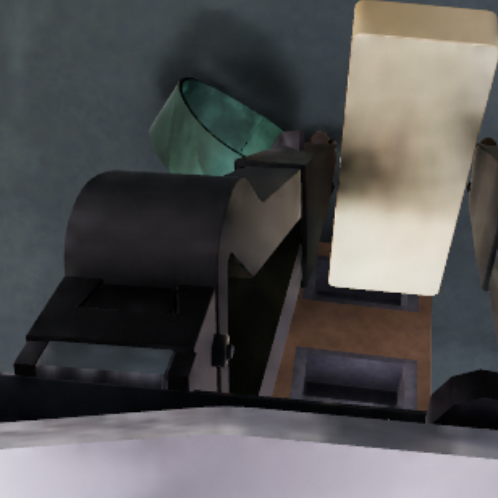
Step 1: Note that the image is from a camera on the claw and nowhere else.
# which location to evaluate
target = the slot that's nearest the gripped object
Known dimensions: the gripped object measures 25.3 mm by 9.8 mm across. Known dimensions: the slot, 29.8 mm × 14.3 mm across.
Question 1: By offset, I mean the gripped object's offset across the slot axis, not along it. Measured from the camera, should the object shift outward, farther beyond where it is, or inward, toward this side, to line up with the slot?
Outward
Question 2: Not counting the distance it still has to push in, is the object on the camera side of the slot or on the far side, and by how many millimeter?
On the camera side, 10.0 mm.
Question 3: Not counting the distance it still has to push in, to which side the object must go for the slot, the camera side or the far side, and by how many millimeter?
To the far side, 10.0 mm.
